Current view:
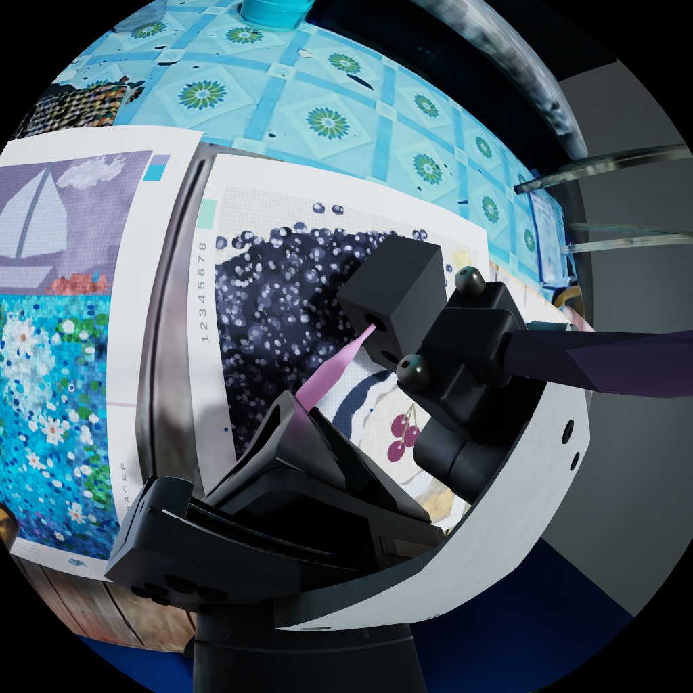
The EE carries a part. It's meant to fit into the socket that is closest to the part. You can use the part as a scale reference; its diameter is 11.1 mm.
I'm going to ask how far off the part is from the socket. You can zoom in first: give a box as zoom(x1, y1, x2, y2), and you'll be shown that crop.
zoom(310, 290, 420, 400)
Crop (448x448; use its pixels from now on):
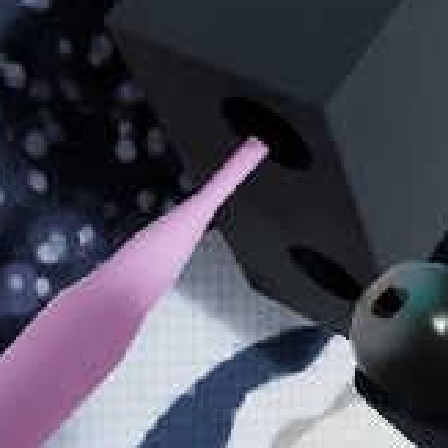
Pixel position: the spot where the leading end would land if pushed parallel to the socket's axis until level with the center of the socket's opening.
(266, 134)
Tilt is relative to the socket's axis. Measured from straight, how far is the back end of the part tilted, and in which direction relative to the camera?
19°, away from the camera
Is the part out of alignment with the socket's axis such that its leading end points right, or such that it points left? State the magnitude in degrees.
right, 6°
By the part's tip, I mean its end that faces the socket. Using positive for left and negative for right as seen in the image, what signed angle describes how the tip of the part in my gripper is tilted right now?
-6°
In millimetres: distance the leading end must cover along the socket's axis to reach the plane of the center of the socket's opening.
1.3 mm
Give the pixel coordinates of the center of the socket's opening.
(266, 133)
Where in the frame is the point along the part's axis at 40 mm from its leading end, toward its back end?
(34, 387)
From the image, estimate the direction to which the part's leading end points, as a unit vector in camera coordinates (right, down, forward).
[0.68, -0.73, -0.09]
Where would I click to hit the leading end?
(260, 142)
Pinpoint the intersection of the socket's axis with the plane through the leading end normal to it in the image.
(260, 141)
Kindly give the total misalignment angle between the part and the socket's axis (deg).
20°
